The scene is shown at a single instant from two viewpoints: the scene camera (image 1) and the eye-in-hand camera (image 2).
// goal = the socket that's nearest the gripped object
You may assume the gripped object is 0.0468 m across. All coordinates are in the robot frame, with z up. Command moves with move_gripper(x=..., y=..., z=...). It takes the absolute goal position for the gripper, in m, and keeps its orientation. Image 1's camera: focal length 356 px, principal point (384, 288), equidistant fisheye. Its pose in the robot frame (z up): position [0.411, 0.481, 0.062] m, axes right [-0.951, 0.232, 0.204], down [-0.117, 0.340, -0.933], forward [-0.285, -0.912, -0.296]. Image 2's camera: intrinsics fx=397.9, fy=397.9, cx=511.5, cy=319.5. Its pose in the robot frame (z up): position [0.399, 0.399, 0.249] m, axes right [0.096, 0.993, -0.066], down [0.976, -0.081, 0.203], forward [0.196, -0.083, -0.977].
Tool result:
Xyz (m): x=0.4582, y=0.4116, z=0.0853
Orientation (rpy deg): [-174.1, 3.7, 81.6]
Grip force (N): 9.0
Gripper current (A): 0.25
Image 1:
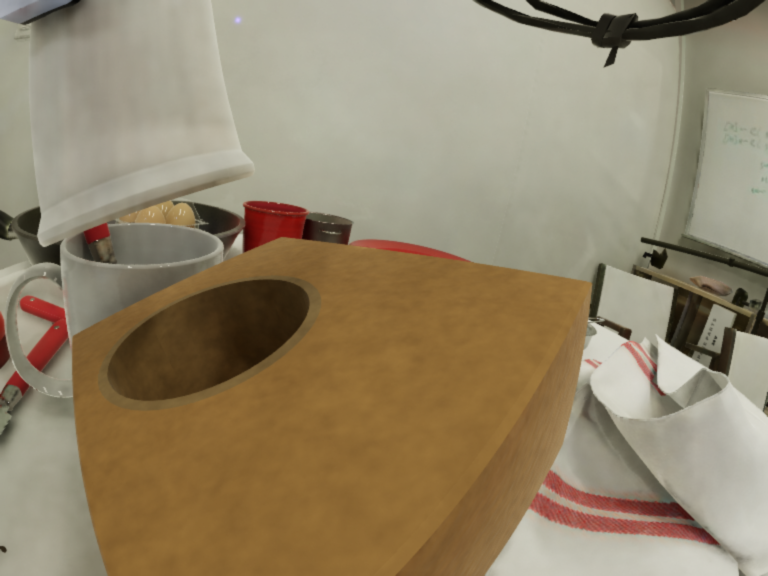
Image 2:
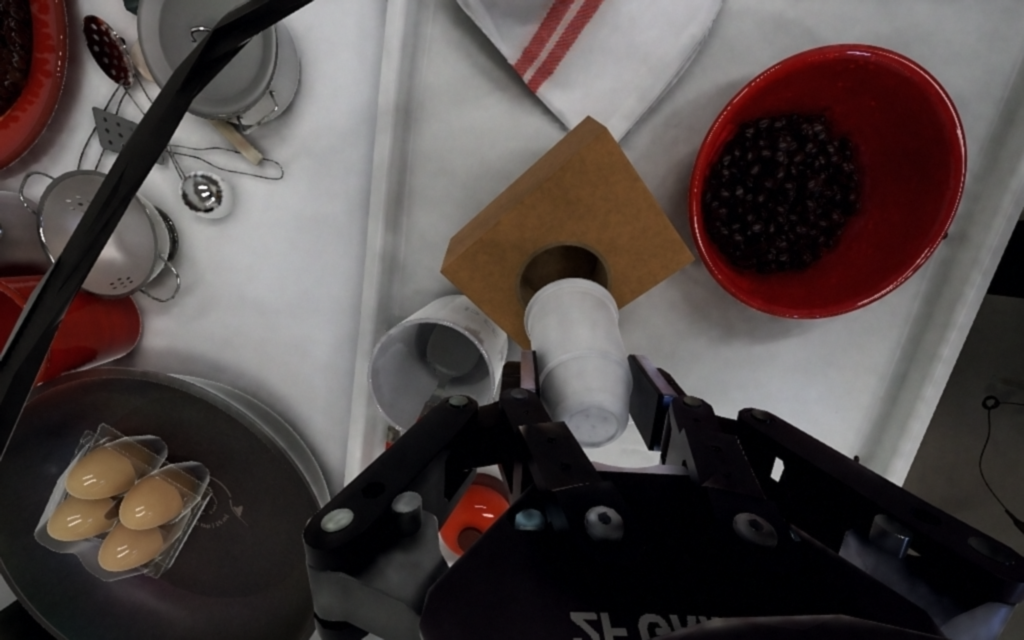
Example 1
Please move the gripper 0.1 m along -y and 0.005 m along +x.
move_gripper(x=0.4632, y=0.3116, z=0.0853)
